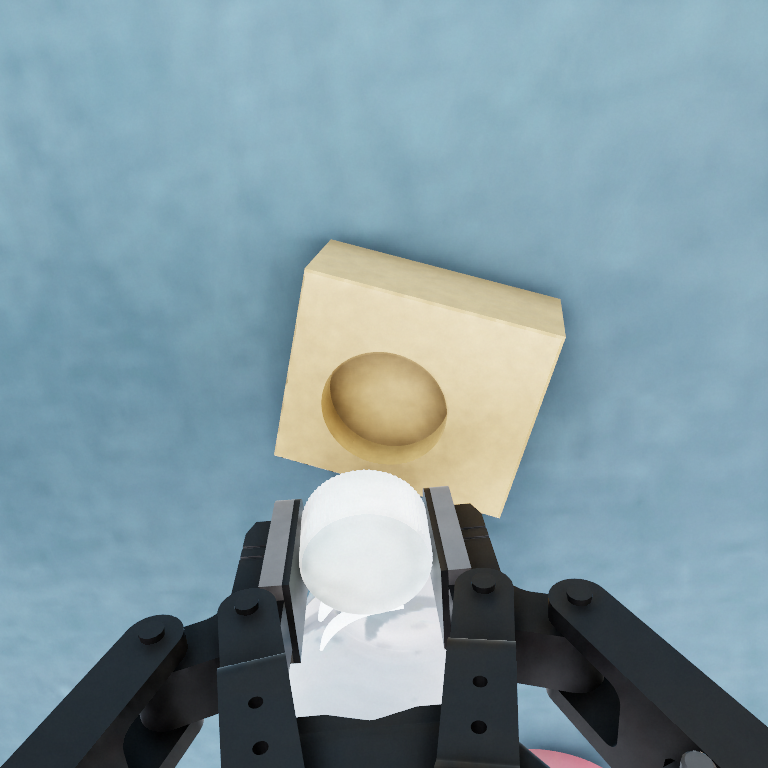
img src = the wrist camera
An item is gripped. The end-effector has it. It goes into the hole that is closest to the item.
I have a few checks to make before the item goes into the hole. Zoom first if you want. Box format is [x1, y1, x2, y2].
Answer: [190, 300, 590, 700]
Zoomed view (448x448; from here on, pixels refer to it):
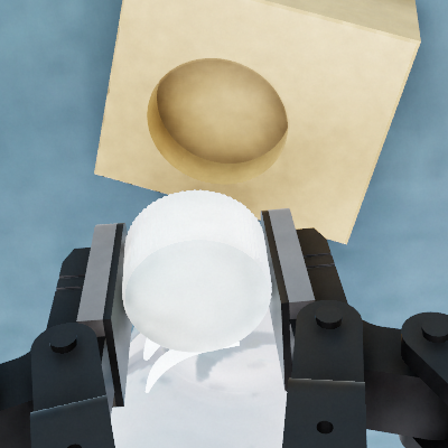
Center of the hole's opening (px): (216, 123)
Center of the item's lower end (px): (195, 248)
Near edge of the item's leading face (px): (214, 190)
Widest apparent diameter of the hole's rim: 143 px
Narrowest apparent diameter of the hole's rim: 123 px
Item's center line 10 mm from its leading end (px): (196, 275)
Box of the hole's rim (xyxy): [147, 58, 287, 184]
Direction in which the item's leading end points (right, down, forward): [-0.05, -0.45, 0.89]
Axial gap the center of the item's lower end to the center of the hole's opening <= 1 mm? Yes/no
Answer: No
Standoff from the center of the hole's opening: 31.3 mm
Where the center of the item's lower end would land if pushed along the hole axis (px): (218, 176)
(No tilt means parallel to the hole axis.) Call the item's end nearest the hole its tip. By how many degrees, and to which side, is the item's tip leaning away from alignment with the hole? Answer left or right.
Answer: 12 degrees, left
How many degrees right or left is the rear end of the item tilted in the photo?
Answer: 12° right.
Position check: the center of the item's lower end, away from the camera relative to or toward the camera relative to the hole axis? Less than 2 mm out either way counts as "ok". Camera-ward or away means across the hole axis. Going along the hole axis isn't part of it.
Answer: Away
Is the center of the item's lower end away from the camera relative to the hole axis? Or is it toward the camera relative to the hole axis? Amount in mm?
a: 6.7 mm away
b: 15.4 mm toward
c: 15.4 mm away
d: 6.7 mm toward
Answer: c
